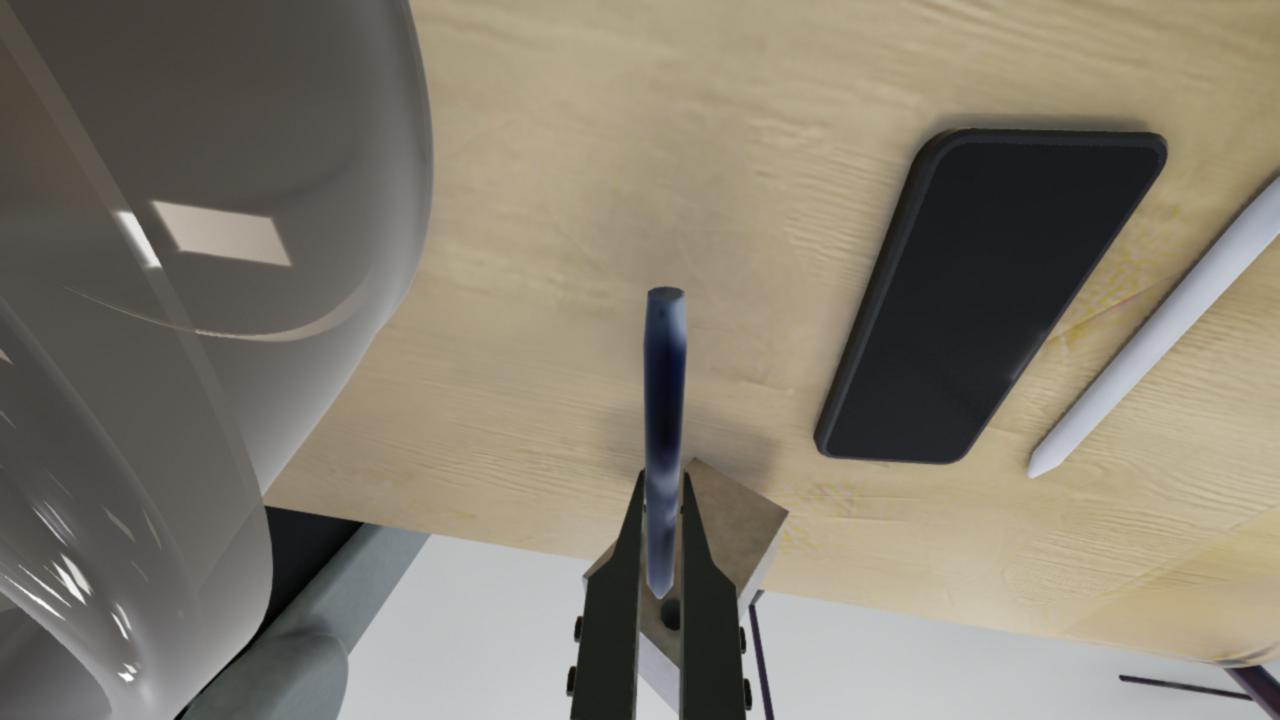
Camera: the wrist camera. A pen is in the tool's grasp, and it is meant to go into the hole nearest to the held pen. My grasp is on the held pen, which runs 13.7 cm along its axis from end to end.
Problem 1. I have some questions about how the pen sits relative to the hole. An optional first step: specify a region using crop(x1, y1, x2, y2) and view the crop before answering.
crop(570, 530, 700, 660)
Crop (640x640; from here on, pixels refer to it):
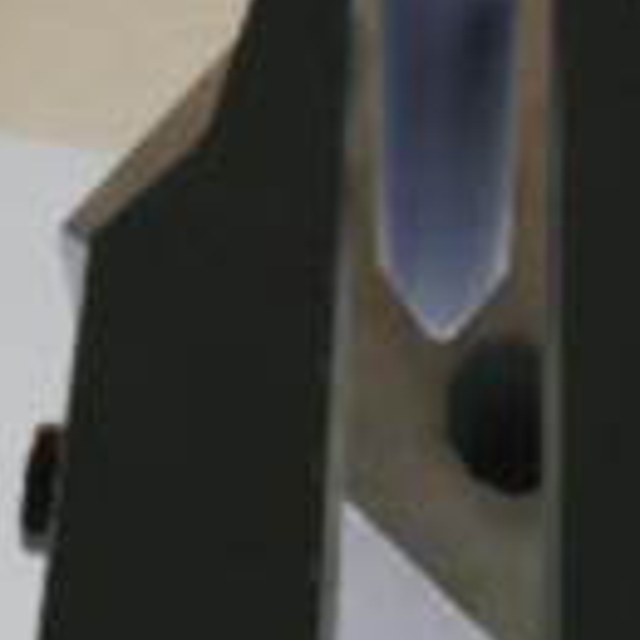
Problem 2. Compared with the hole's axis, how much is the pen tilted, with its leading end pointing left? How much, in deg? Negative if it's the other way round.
0
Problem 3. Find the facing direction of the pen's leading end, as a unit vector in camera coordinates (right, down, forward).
[0.02, 0.84, 0.55]
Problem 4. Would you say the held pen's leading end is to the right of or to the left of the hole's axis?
left
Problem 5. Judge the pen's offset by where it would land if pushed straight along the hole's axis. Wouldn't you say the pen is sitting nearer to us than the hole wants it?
No
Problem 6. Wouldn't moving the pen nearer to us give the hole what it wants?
Yes
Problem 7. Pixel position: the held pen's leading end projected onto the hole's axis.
(518, 351)
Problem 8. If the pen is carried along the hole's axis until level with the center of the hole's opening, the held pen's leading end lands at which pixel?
(439, 384)
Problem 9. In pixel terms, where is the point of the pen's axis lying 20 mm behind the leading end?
(444, 195)
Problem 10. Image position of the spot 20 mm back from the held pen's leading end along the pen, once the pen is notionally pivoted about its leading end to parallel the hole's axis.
(444, 198)
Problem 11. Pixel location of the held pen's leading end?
(441, 319)
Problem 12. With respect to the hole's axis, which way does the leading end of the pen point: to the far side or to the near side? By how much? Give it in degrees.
near side, 1°
